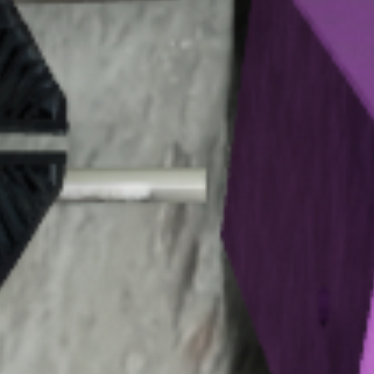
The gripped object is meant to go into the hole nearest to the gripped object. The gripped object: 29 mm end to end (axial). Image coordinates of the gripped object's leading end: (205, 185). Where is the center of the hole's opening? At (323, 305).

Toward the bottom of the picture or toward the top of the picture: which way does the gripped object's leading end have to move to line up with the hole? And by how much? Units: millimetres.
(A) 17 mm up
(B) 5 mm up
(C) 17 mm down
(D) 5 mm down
C

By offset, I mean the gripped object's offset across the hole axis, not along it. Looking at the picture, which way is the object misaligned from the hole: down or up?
Up

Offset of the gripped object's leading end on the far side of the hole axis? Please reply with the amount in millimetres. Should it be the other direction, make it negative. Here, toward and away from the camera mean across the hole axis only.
1

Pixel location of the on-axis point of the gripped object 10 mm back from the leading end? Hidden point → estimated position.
(129, 185)

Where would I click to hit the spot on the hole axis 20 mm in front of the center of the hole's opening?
(177, 309)

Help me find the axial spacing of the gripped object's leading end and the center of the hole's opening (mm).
17 mm

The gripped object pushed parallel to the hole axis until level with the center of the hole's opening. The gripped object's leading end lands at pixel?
(324, 186)

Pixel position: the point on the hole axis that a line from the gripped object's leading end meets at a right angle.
(203, 309)
